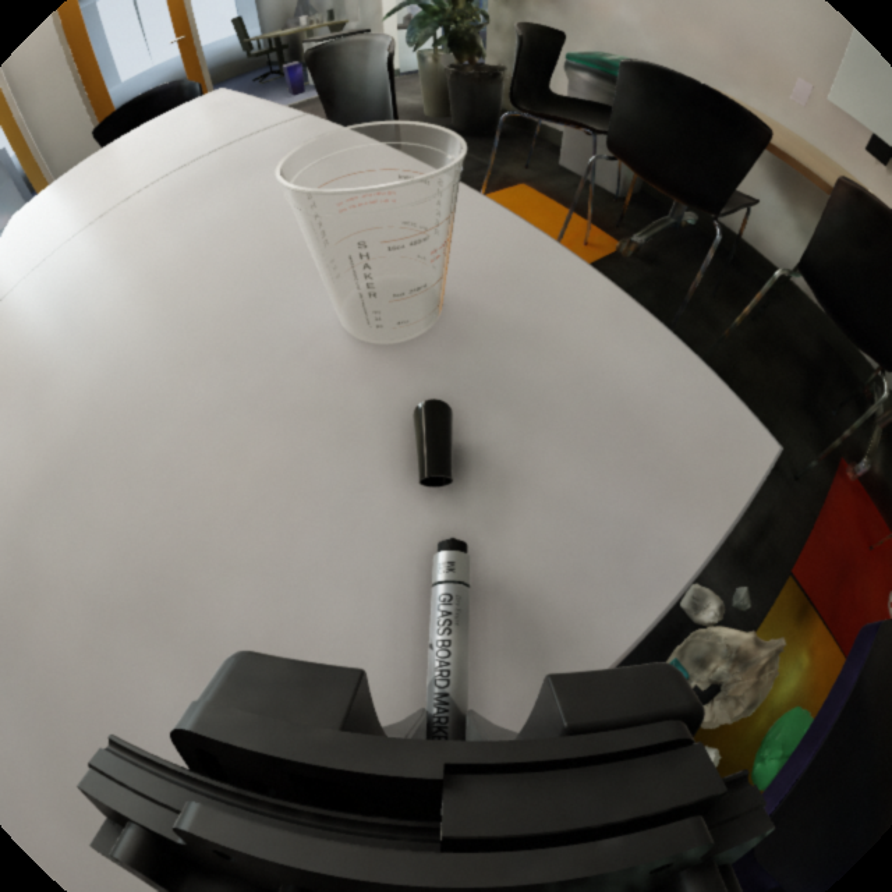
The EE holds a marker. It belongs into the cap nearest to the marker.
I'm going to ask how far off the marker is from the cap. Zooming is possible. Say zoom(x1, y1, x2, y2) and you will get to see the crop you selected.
zoom(310, 410, 560, 660)
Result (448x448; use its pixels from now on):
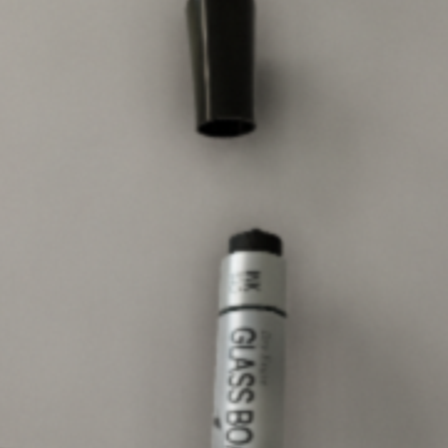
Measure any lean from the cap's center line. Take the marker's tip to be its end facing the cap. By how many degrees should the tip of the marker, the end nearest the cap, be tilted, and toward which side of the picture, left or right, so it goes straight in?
5° to the left
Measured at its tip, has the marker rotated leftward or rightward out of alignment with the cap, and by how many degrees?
Rightward, 5°
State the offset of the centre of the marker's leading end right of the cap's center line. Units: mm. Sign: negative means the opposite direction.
+6
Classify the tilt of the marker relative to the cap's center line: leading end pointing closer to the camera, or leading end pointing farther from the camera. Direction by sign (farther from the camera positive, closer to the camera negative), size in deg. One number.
+14
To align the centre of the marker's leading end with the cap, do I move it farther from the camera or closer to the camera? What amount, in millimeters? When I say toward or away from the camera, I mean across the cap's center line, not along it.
farther, 2 mm
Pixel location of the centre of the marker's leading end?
(256, 228)
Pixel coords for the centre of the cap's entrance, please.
(226, 128)
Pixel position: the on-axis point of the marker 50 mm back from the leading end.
(249, 427)
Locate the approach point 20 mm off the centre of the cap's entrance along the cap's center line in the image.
(229, 202)
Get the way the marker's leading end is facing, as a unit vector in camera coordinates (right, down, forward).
[0.04, -0.78, 0.62]
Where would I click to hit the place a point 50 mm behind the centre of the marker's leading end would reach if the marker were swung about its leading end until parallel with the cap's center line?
(268, 429)
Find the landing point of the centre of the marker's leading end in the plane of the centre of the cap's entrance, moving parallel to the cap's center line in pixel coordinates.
(249, 124)
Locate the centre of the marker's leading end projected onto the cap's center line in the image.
(231, 231)
